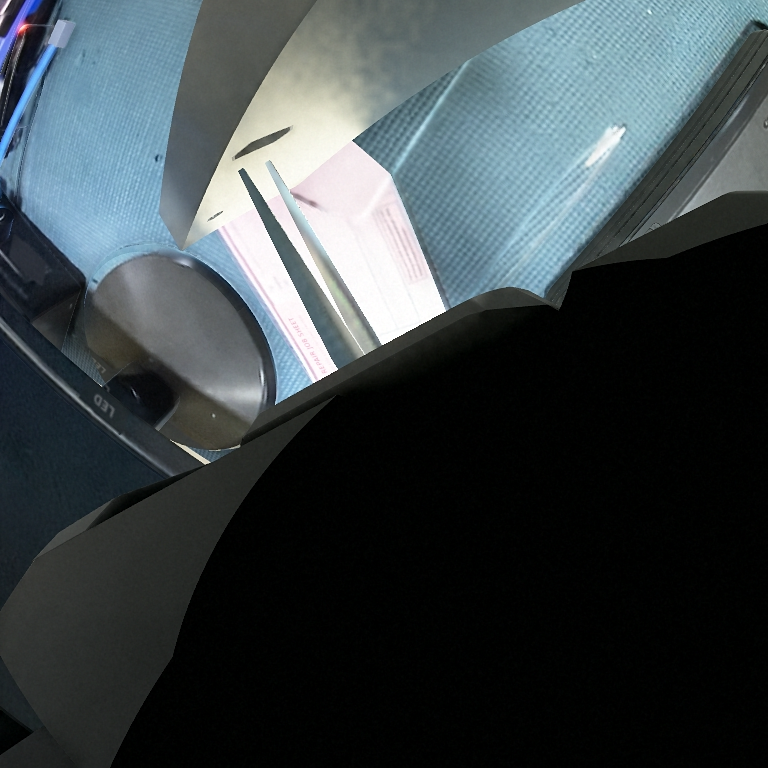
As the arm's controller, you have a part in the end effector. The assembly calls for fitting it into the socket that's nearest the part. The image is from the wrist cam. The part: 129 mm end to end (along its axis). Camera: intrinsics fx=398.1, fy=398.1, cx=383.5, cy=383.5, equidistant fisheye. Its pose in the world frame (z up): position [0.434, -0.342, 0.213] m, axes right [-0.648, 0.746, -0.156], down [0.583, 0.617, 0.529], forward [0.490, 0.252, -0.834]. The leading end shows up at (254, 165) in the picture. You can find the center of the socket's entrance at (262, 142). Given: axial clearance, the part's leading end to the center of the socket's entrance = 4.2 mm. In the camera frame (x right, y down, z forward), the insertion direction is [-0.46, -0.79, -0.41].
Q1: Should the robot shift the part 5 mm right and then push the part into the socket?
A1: Not yet. Swing the part's rear end 14° away from the camera, pivoting on its leading end. Then make that move, and push it straight in.
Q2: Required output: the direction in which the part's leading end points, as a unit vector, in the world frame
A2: [-0.26, -0.94, -0.23]
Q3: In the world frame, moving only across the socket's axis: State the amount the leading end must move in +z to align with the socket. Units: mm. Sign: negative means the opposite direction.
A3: -2
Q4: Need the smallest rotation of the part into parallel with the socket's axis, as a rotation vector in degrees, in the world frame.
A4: [-12, 5, -5]
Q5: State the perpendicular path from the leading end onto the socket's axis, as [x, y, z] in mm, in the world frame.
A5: [-4.0, 1.5, -1.8]
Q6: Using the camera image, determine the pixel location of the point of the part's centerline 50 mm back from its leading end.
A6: (353, 337)
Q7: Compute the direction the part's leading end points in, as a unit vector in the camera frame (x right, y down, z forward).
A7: [-0.49, -0.85, -0.17]
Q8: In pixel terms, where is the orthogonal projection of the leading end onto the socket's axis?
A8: (270, 155)
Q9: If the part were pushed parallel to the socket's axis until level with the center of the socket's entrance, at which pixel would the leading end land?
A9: (246, 151)
